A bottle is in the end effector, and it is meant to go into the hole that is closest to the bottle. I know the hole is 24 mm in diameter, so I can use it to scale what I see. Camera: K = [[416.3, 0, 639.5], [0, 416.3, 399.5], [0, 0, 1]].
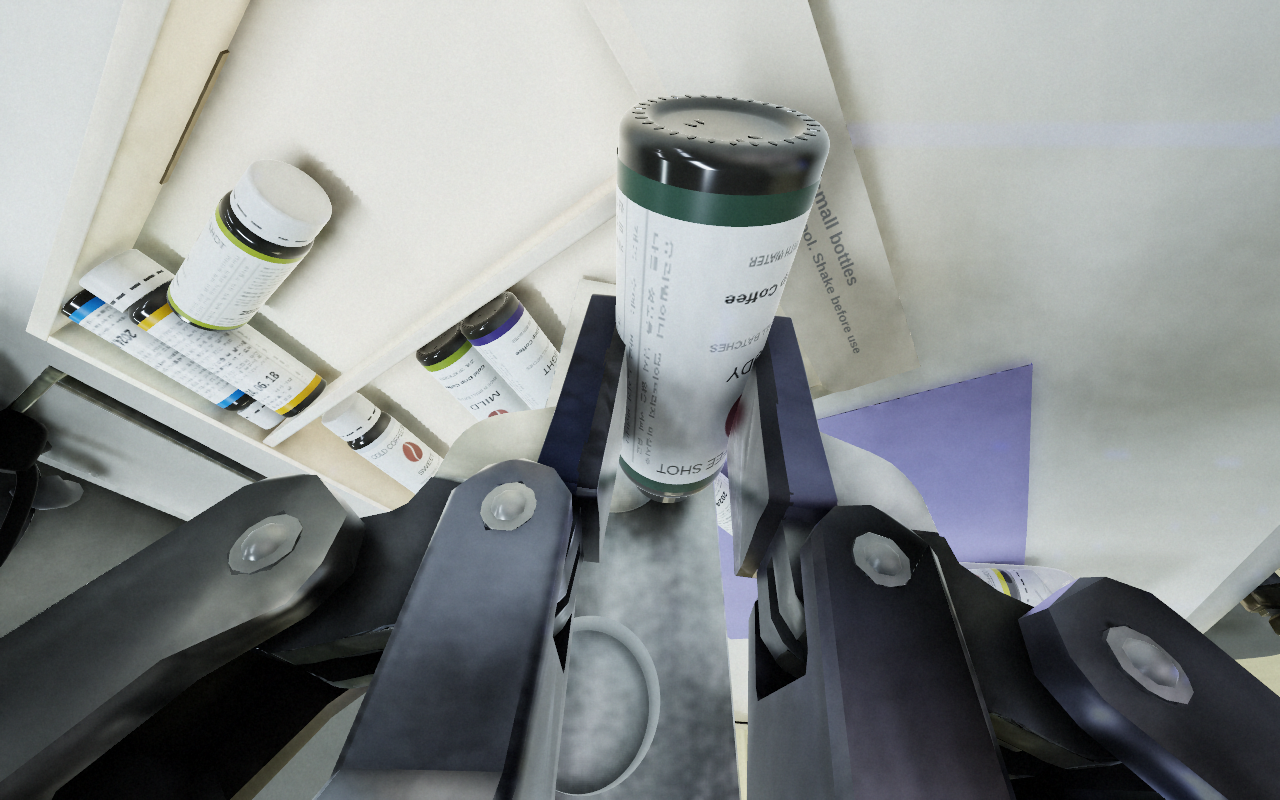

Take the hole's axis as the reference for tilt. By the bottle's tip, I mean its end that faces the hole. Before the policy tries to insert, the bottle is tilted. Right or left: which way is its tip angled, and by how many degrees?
Right, 7 degrees

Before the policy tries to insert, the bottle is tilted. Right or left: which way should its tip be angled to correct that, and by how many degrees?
Left, 7 degrees

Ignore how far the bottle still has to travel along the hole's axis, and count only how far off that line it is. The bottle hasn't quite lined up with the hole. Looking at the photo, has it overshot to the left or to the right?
It has overshot to the right.

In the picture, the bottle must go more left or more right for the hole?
More left

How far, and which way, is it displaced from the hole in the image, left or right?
12.3 mm right
